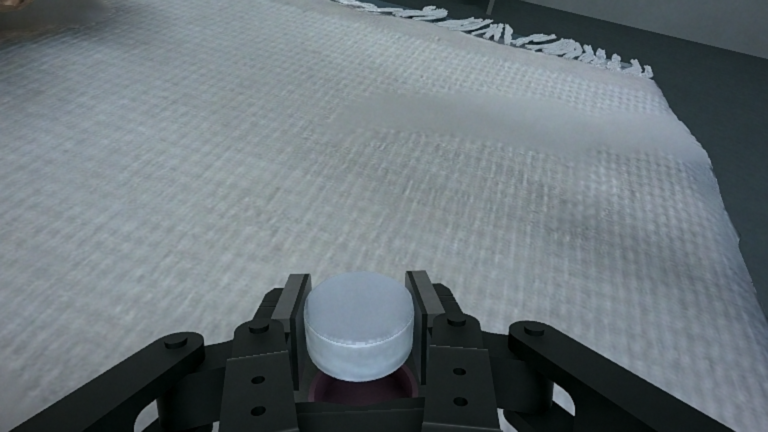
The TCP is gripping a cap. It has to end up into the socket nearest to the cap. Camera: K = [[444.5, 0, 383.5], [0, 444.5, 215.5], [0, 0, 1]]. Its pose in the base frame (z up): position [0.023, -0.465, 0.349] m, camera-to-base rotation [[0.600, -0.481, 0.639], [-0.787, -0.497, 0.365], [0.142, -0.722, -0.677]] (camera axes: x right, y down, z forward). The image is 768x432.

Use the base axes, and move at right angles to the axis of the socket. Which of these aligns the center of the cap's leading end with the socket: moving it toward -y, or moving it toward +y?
+y
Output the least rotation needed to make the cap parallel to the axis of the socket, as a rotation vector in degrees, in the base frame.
[-2, 0, 0]
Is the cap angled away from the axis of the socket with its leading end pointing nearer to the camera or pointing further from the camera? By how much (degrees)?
1 degree further
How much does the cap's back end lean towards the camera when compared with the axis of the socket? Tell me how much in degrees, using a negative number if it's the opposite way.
1
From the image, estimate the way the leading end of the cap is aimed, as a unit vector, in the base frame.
[-0.10, -0.24, -0.97]
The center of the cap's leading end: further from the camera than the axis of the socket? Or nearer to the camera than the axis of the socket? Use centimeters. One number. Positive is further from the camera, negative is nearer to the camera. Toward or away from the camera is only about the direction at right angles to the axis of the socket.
-0.3
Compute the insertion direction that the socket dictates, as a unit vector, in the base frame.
[-0.10, -0.27, -0.96]
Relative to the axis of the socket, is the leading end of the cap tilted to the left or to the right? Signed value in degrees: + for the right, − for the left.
-2
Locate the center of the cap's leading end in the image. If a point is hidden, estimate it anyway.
(360, 341)
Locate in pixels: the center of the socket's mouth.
(363, 391)
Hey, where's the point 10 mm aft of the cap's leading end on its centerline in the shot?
(359, 318)
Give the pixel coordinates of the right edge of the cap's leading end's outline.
(412, 337)
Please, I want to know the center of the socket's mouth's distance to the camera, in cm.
17.4 cm
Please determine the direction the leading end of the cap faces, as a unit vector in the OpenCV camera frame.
[-0.01, 0.87, 0.50]
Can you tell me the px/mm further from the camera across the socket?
2.3
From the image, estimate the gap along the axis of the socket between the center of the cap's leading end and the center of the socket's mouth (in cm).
2.7
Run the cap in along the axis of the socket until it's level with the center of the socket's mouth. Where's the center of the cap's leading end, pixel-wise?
(363, 397)
